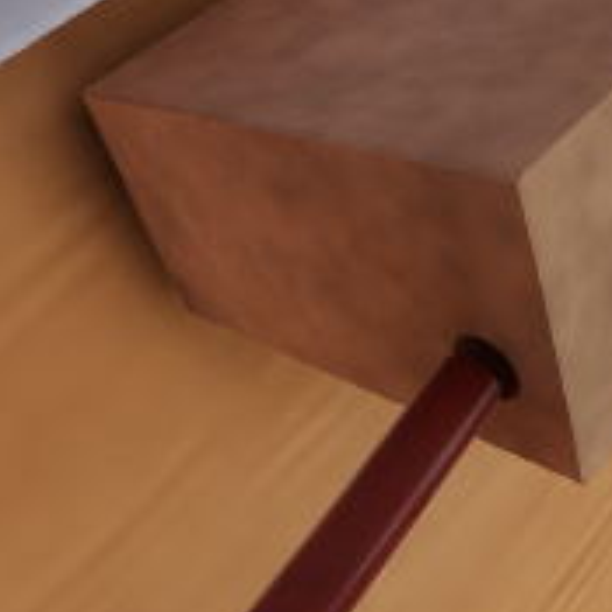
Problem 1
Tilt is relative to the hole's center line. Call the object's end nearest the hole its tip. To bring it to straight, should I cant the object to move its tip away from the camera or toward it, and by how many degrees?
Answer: Tip toward the camera, 7.0°
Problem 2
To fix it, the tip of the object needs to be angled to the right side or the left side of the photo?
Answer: It needs to be angled to the right side.
